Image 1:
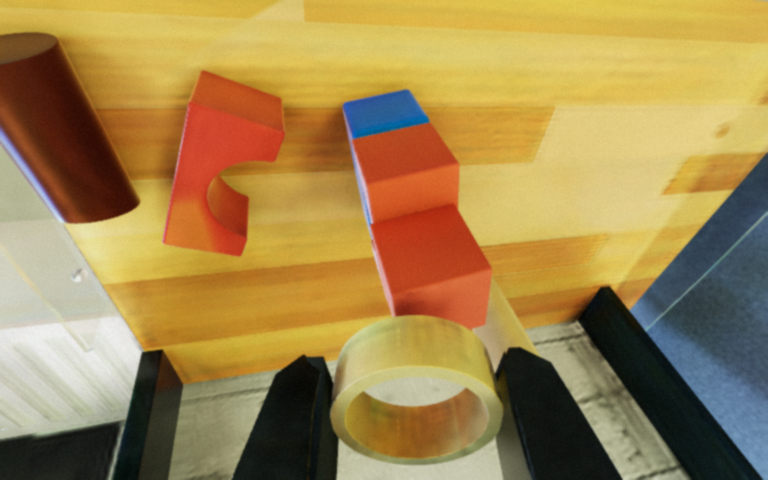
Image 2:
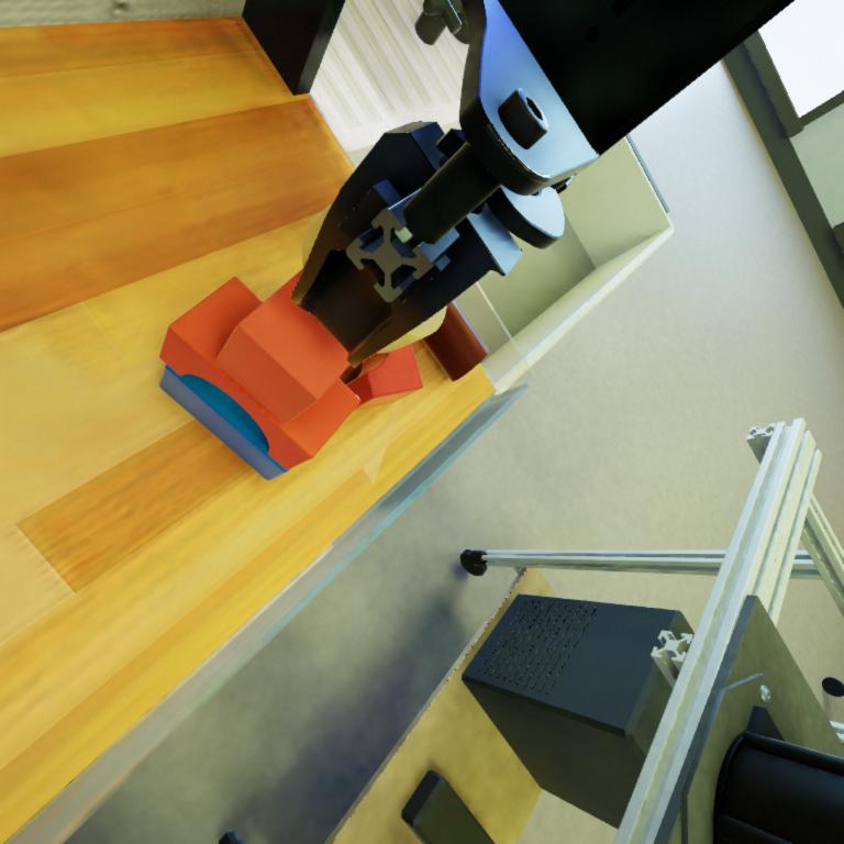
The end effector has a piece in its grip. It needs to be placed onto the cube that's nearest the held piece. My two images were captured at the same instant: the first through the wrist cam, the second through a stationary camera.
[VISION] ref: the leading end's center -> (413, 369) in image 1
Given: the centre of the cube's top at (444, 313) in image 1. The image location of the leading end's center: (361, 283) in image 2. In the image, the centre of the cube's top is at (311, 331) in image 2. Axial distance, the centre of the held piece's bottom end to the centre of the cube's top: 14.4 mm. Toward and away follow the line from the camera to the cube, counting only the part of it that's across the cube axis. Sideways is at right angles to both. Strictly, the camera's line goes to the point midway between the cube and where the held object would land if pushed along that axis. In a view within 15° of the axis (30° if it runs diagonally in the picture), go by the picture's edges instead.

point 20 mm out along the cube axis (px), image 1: (470, 374)
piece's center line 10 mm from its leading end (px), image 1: (415, 403)
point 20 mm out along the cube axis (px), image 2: (339, 302)
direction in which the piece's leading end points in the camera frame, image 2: [-0.77, 0.22, 0.60]
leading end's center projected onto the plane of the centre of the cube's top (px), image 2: (340, 304)
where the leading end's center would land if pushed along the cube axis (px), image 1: (399, 324)
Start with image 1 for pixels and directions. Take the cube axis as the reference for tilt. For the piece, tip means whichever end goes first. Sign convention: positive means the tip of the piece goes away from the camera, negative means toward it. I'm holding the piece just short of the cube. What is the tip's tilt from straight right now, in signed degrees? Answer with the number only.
13.7
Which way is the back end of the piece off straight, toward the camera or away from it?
Toward the camera, by 13.7°.
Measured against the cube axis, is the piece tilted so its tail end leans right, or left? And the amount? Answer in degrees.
left, 10.8°
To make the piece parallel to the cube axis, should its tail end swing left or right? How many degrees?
right, 10.8°
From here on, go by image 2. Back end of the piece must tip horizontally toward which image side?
Left
